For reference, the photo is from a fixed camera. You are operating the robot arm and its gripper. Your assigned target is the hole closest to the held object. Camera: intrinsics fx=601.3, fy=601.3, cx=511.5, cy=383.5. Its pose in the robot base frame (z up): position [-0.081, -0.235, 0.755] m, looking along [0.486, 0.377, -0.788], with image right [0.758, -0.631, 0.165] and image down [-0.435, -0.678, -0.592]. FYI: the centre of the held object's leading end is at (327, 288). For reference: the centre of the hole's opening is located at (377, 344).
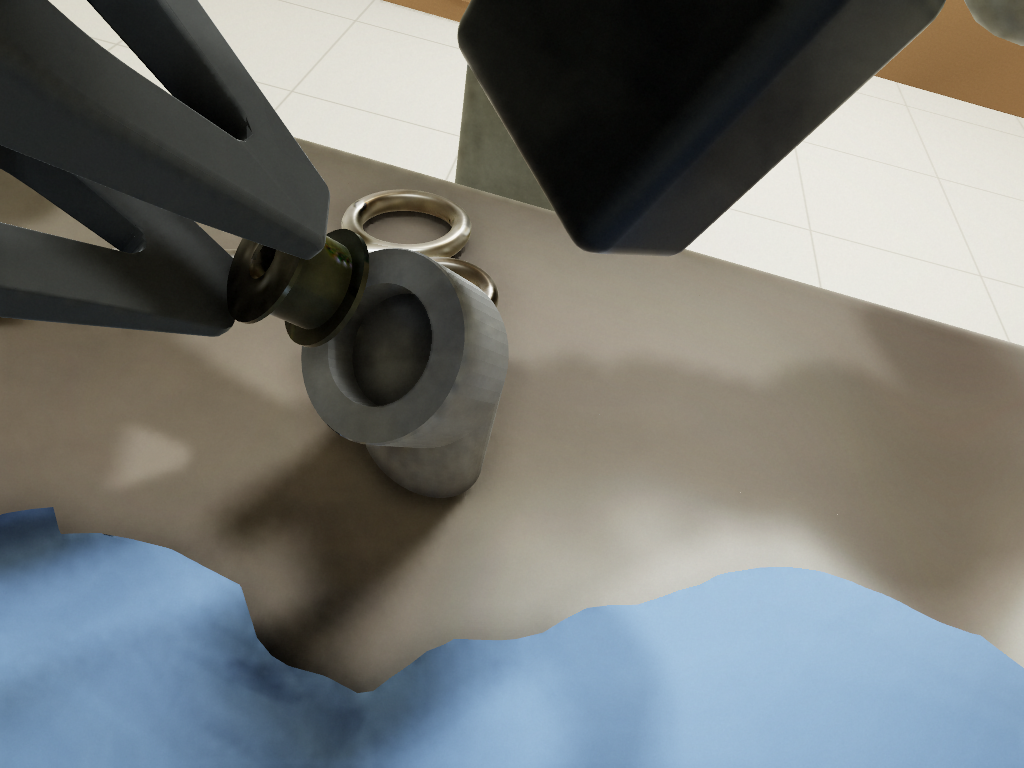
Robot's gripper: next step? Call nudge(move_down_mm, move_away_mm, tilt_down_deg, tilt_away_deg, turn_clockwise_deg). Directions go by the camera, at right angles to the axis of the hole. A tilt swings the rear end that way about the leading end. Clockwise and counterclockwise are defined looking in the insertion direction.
nudge(6.0, -4.7, 4, -16, 0)

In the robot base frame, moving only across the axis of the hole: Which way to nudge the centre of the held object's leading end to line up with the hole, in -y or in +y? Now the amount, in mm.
-y, 6.8 mm

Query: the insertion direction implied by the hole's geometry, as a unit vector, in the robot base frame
[0.69, 0.00, -0.72]

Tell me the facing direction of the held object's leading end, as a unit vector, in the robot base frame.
[0.70, -0.28, -0.66]
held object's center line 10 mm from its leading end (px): (272, 262)
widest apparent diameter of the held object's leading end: 124 px
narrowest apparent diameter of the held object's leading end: 65 px
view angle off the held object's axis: 60°
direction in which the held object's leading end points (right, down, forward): [0.59, 0.28, 0.75]
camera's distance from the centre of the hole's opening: 11.0 cm
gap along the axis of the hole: 11.1 mm
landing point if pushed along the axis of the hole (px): (369, 305)
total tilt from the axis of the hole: 16°
